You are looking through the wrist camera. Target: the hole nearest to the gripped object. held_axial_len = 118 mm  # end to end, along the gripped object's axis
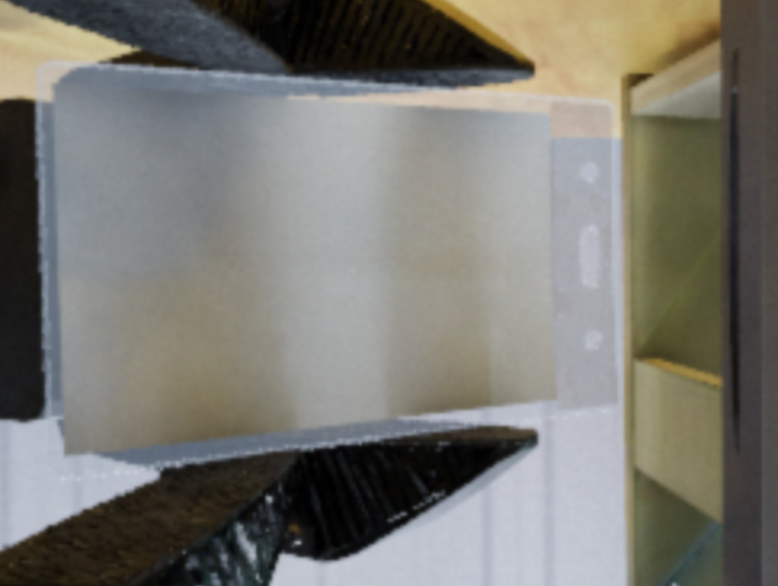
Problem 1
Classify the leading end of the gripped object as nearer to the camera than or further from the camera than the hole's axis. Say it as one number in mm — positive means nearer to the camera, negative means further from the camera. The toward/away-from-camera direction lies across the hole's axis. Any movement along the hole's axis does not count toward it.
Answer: -21.5
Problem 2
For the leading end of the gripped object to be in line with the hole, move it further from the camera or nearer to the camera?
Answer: Nearer
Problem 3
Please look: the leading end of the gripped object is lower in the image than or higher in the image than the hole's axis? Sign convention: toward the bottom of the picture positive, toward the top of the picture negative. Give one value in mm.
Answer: 0.7
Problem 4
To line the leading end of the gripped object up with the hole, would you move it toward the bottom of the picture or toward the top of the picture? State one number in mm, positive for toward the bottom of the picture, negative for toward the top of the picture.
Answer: -0.7
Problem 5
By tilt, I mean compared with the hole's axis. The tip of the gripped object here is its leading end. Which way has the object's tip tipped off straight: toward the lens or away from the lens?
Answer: Away from the lens, by 12°.
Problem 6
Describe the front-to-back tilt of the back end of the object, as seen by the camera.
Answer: Leaning toward the camera
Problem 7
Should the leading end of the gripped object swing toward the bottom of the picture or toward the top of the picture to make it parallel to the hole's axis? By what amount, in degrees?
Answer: Down, 1°
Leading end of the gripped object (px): (617, 255)
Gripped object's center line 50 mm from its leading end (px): (415, 260)
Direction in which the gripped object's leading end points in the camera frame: [0.86, -0.03, 0.51]
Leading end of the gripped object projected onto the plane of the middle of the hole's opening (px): (697, 254)
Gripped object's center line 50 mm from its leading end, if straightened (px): (405, 256)
